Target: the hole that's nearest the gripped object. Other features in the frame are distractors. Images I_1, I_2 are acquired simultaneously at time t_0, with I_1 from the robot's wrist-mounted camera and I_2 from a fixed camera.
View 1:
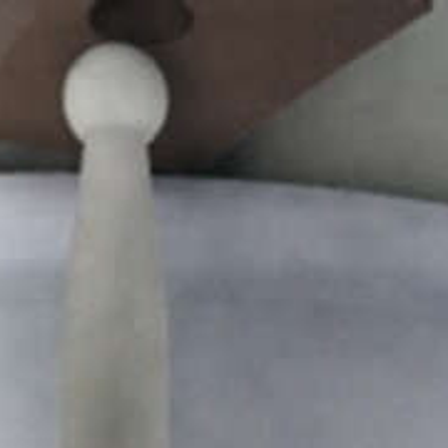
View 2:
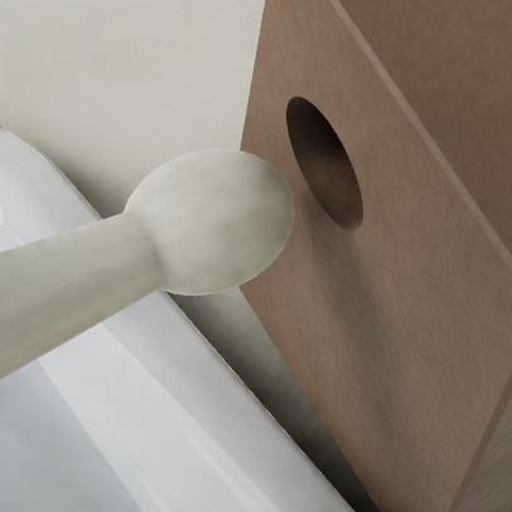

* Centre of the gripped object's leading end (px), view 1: (115, 48)
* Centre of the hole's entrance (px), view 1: (141, 19)
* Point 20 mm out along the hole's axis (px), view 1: (140, 127)
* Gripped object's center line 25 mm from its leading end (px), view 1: (115, 187)
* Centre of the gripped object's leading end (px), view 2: (286, 187)
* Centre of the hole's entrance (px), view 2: (324, 164)
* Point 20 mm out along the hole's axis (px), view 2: (151, 238)
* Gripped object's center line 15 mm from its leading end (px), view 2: (159, 243)
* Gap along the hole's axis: 3.1 mm
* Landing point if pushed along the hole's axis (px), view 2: (311, 176)
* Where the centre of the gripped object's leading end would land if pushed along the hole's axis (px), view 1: (116, 33)
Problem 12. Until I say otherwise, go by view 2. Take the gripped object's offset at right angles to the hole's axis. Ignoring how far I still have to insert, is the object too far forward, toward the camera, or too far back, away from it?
It's too far back.
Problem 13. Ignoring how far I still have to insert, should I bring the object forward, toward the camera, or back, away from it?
I should bring it forward.
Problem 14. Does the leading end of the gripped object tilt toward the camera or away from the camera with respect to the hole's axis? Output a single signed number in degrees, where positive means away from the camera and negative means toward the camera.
0
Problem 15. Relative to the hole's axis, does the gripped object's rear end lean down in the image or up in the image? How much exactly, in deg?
0°
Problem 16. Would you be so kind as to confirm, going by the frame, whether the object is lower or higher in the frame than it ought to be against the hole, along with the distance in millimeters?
Lower, 0.7 mm
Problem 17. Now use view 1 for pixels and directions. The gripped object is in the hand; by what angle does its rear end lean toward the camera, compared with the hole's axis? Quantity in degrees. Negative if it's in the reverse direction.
0
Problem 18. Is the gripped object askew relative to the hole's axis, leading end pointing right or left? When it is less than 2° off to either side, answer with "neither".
neither
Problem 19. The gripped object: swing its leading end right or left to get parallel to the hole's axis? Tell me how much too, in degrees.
Right, 1°
